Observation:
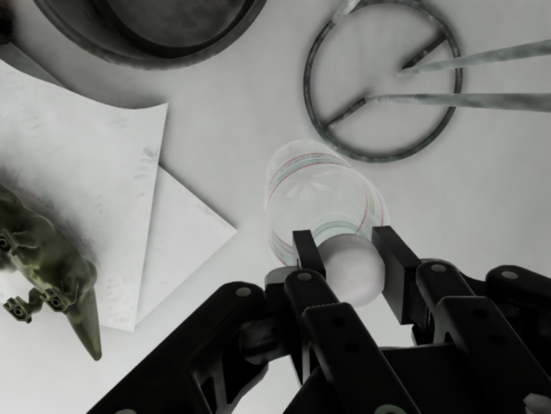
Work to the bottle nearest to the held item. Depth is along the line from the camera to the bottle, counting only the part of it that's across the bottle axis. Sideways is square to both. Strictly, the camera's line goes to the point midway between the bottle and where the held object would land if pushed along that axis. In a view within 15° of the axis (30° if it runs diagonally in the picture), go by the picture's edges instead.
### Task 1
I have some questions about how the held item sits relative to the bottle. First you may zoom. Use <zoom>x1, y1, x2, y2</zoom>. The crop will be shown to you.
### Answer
<zoom>250, 220, 390, 360</zoom>
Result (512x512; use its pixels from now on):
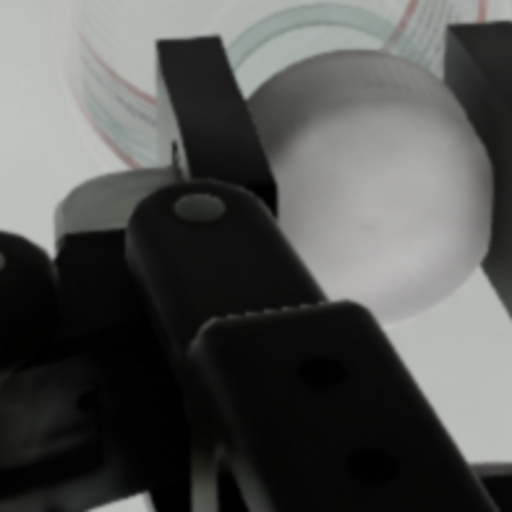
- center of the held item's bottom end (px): (345, 168)
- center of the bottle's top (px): (321, 125)
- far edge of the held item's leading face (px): (391, 268)
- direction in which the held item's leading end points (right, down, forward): [-0.06, -0.34, 0.94]
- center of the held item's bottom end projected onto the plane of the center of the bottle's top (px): (325, 123)
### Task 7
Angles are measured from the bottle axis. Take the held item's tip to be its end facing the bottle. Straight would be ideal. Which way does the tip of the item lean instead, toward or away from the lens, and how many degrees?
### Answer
Toward the lens, 5°
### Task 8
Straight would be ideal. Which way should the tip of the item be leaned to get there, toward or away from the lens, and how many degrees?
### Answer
Away from the lens, 5°
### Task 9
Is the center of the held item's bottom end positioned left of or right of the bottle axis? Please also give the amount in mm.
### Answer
1 mm right
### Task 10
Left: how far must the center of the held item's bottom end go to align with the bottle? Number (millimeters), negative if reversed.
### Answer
1
